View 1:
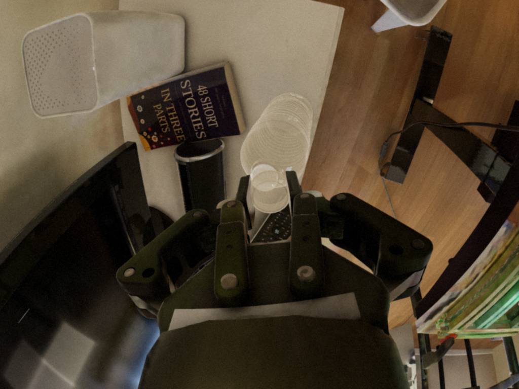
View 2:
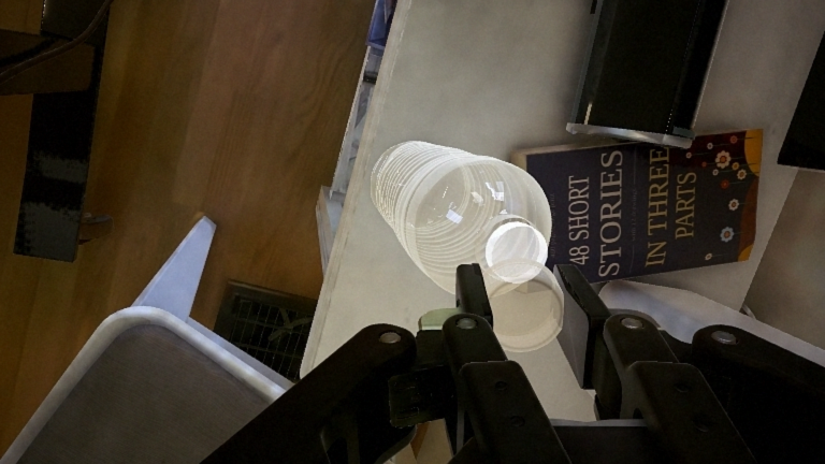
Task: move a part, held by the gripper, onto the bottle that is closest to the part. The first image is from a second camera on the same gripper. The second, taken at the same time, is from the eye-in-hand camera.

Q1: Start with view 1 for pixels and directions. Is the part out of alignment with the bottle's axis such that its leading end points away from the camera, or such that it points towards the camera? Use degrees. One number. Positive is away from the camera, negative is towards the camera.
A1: +10

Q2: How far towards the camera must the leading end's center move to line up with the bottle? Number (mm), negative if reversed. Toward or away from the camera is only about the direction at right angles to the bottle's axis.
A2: -11.0

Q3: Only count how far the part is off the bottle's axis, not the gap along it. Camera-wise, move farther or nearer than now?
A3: Farther

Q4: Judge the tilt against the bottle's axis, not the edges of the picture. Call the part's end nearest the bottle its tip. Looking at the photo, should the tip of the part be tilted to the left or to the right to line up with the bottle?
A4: To the right.
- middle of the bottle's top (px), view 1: [263, 180]
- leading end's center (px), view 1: [270, 188]
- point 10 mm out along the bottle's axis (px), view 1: [260, 186]
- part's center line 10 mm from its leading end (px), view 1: [270, 195]
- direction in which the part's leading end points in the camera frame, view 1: [0.03, -0.49, 0.87]
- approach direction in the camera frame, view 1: [0.23, -0.57, 0.79]
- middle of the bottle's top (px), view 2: [519, 255]
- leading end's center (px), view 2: [515, 298]
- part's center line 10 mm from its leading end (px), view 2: [521, 312]
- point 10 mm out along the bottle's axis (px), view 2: [531, 262]
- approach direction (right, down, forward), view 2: [-0.20, -0.23, 0.95]
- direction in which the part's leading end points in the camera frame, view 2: [0.01, -0.32, 0.95]
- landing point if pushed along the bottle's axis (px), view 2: [490, 275]
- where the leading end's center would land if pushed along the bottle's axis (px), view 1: [275, 172]
